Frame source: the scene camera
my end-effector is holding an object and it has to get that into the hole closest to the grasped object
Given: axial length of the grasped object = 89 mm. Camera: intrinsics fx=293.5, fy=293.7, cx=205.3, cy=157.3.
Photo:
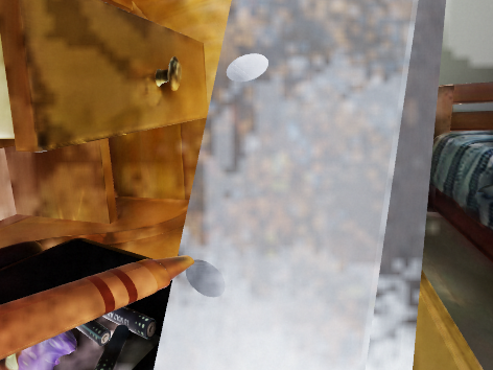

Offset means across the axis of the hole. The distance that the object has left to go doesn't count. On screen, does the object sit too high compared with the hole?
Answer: Yes
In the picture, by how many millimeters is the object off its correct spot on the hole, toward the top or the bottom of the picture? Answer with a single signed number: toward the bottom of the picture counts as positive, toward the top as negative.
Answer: -4.7 mm
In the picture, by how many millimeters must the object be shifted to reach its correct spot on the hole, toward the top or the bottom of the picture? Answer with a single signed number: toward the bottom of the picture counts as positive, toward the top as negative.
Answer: +4.7 mm
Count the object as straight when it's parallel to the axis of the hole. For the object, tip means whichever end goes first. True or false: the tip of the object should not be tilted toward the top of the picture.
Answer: True
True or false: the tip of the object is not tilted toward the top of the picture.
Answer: False
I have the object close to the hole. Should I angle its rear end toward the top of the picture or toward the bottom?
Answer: Top
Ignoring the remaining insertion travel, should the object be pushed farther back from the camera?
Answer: No.
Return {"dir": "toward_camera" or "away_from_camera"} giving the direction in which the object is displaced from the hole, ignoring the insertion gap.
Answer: {"dir": "away_from_camera"}
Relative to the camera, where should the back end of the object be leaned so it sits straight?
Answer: Toward the camera
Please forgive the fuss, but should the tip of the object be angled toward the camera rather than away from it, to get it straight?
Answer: No
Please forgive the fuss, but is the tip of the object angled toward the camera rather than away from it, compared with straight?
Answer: Yes
